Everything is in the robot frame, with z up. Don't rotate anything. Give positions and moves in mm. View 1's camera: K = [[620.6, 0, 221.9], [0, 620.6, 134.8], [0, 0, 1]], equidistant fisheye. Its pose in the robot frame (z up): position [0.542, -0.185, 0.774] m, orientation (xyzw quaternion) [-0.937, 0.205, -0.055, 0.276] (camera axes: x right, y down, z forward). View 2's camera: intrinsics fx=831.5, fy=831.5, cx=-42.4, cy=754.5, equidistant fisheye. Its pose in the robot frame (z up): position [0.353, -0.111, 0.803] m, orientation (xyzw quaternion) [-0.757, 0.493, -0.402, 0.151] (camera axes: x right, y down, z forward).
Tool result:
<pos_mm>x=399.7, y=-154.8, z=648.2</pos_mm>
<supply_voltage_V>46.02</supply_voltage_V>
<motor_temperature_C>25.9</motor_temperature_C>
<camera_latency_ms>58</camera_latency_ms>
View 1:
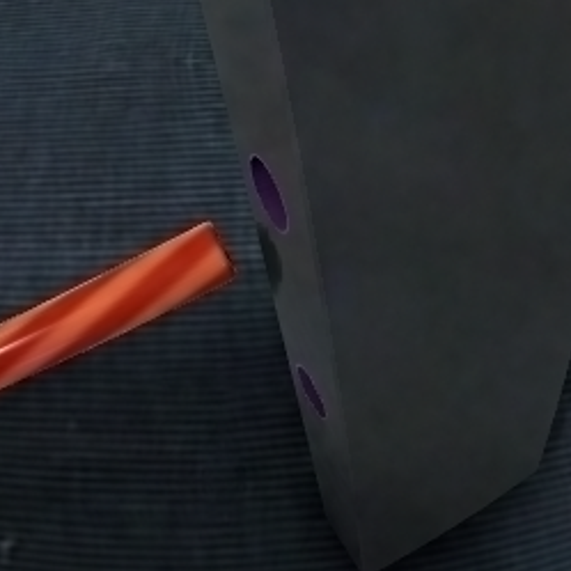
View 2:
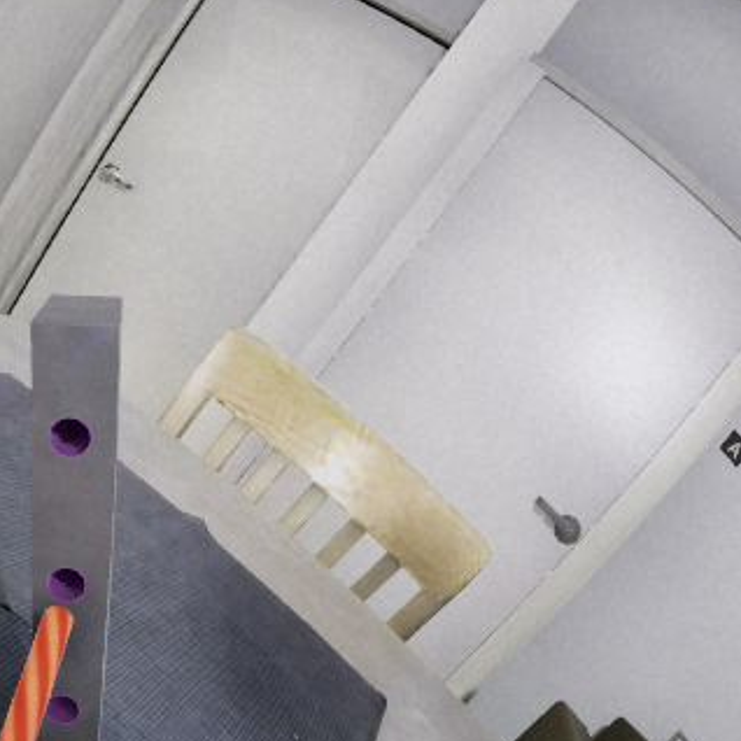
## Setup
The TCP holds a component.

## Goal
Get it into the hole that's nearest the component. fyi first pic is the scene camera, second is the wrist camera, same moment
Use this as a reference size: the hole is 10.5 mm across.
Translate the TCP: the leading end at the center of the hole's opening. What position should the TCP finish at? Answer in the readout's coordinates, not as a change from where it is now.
x=407.1, y=-152.7, z=654.6
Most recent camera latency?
58 ms
